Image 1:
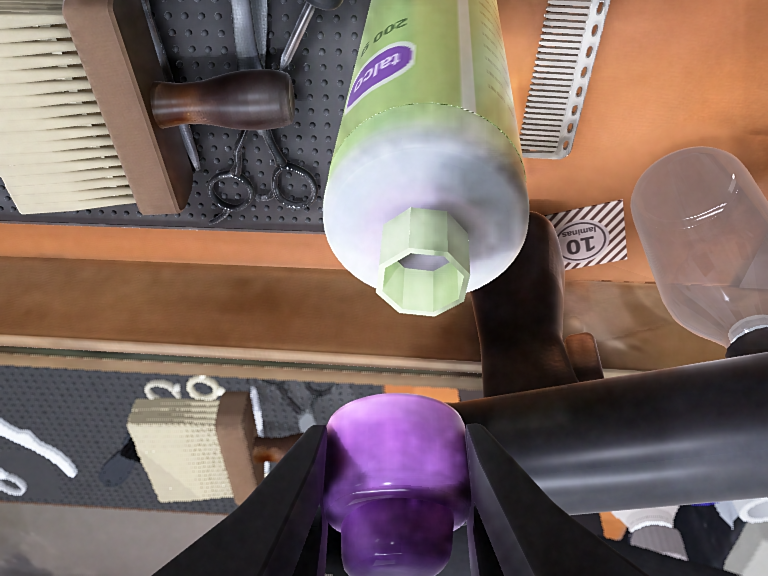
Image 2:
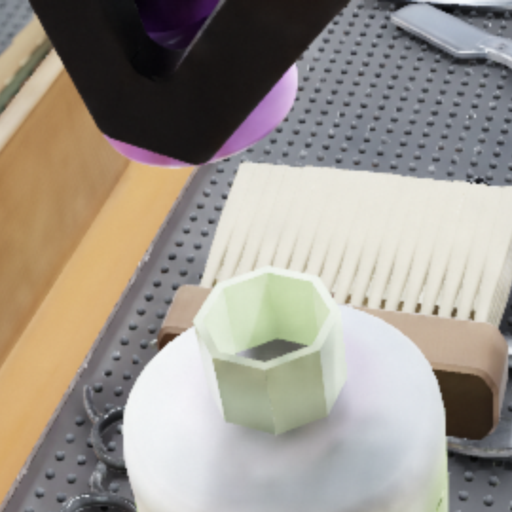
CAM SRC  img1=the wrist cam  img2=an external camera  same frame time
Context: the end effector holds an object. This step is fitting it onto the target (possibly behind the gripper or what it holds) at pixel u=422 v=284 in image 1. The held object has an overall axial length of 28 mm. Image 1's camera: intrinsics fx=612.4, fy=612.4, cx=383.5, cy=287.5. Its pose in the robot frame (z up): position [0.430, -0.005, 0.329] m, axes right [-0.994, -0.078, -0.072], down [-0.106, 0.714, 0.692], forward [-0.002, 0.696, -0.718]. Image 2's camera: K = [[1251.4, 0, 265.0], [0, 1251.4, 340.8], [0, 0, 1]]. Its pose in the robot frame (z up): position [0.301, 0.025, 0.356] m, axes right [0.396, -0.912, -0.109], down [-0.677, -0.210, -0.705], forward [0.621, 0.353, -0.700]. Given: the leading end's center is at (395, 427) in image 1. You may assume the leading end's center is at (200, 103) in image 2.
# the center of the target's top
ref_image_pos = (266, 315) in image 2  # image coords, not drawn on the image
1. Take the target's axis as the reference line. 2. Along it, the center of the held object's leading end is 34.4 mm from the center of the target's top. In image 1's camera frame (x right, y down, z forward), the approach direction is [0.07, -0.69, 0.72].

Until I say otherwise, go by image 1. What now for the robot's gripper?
Swing the object's back end 5 degrees to the left and 4 degrees nearer to the camera, pivoting on its leading end. Move the object 4.1 mm to the right and 7.1 mm nearer to the camera. Then guide it straight on.
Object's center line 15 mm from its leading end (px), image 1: (397, 501)
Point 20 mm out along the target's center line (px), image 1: (419, 350)
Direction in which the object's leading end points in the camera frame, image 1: [-0.01, -0.74, 0.67]
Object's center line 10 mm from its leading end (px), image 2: (181, 42)
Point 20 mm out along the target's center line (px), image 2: (251, 211)
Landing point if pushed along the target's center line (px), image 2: (232, 290)
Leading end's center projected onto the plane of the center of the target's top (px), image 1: (403, 304)
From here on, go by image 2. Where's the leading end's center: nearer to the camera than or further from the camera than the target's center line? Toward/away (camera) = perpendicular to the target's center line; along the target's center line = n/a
Further
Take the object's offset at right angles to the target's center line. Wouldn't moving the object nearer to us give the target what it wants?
Yes
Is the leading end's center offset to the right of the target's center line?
No
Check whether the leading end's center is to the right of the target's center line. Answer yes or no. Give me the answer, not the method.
No
